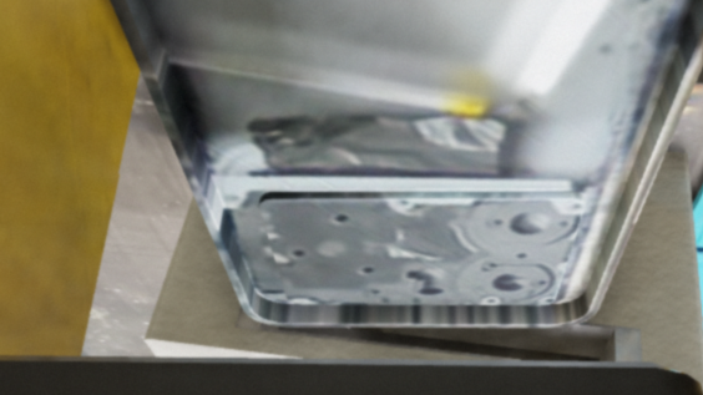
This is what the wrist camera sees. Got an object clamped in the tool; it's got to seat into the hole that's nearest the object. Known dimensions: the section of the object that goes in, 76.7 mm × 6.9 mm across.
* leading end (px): [417, 313]
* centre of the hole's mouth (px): [435, 328]
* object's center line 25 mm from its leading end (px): [418, 258]
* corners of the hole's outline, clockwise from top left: [269, 288], [614, 328], [615, 371], [259, 327]
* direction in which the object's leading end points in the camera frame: [0.04, 0.56, 0.83]
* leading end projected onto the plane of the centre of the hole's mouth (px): [417, 316]
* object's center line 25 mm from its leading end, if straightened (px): [418, 260]
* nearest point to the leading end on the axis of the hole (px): [435, 326]
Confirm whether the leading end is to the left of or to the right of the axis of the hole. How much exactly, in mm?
left, 4.2 mm
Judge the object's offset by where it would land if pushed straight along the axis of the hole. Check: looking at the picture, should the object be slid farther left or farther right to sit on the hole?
Farther right
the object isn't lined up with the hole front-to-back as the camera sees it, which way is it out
back, away from the camera
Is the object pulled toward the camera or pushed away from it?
pushed
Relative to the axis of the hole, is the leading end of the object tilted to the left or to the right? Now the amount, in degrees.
0°
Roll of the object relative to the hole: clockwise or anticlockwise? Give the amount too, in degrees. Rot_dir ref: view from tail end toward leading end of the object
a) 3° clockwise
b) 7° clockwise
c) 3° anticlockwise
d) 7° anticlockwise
d
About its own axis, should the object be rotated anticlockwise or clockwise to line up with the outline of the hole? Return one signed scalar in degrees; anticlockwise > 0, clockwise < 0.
-7
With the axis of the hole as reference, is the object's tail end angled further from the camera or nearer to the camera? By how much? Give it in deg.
further, 1°
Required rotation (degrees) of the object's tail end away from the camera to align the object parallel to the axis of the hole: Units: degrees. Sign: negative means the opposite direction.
-1
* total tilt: 1°
